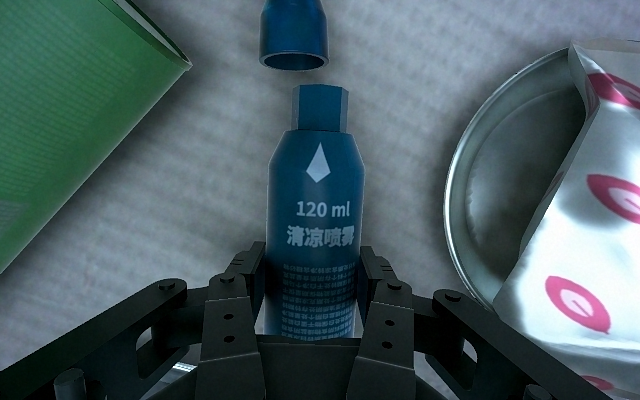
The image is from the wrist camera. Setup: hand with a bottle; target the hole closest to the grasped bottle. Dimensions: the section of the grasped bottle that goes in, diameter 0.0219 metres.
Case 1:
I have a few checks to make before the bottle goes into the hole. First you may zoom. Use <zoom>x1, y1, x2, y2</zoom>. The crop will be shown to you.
<zoom>200, 20, 460, 280</zoom>
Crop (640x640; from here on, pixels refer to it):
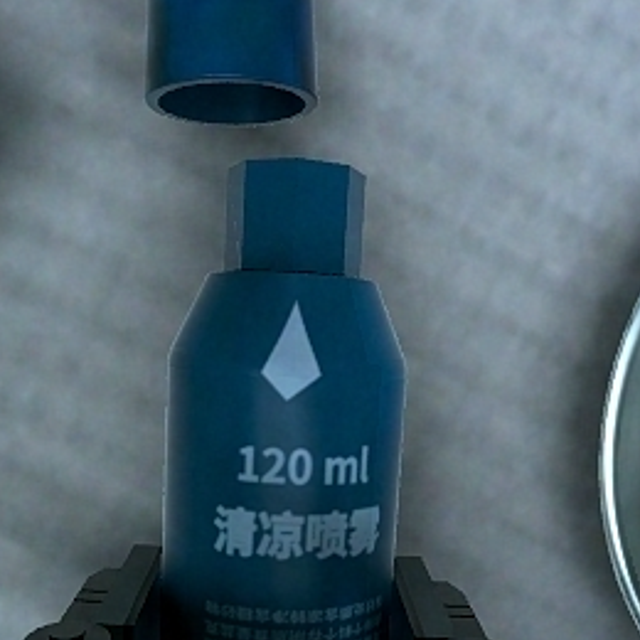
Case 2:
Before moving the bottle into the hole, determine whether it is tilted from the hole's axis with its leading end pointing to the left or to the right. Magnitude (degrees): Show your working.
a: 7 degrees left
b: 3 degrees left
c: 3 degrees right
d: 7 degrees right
Leading end at [297, 172]
50 mm back along its center line: [282, 460]
If it were straight, that would be at [297, 460]
The difference has a component of 14.8 px to the left
At about 5.55 px/mm, that's 14.8 / 5.55 = 2.7 mm
Its rear end leans asin(2.7 / 50) = 3° that way, so its leading end points to the right
Answer: c
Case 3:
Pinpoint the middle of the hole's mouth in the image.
[232, 105]
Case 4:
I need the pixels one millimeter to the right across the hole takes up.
5.9
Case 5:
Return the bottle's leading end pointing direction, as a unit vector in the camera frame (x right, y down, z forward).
[0.05, -0.99, -0.14]
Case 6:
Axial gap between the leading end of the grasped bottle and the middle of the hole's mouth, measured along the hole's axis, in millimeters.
11.0 mm
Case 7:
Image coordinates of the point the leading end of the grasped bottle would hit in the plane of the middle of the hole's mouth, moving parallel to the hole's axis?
[296, 105]
